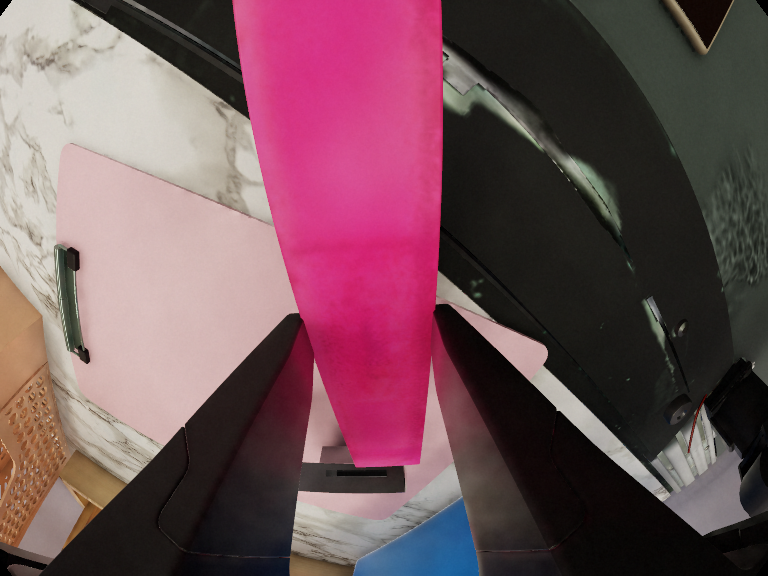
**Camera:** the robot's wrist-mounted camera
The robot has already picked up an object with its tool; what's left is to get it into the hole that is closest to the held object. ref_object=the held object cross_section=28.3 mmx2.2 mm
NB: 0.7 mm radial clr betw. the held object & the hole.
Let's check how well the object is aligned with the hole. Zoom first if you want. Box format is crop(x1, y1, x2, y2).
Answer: crop(260, 236, 600, 576)
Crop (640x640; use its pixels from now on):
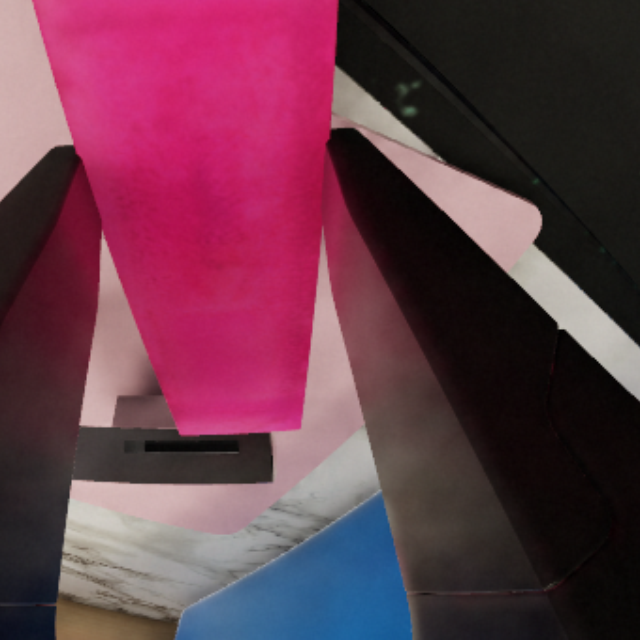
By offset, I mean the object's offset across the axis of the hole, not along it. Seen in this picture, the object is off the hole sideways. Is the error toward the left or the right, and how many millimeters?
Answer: Toward the right, 16.2 mm
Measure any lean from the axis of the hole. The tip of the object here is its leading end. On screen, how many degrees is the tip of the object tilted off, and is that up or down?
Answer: 18°, down
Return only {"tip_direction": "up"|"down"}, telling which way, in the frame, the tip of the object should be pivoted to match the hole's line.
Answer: {"tip_direction": "up"}
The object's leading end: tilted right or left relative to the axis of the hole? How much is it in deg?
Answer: 2° left
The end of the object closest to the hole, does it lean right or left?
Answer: It leans left.
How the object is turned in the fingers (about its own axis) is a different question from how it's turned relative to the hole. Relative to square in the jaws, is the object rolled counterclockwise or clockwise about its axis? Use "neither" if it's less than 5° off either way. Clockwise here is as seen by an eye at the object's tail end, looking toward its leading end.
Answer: neither
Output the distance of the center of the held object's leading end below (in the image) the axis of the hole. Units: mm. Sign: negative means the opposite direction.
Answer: -4.7
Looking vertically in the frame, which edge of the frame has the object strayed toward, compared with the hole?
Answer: The top edge
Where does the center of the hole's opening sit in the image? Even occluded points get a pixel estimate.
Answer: (180, 447)
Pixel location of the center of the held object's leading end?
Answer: (240, 430)
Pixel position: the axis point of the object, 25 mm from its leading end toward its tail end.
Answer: (234, 391)
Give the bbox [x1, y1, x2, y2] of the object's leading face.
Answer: [181, 421, 300, 436]
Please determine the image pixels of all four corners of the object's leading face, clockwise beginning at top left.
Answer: (181, 428), (299, 421), (300, 430), (181, 436)
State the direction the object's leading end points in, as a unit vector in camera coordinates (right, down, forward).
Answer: [0.05, 0.77, 0.64]
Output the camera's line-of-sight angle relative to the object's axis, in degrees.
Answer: 19
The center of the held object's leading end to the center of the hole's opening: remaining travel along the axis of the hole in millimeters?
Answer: Can't tell exactly from nearly end-on: roughly 0 to 17 mm. A look from the side would settle it.
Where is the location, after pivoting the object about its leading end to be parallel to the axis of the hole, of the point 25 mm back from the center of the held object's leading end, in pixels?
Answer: (230, 428)
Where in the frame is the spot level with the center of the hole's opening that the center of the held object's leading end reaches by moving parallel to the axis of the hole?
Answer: (244, 430)
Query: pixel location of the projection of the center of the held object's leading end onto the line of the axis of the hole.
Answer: (171, 448)
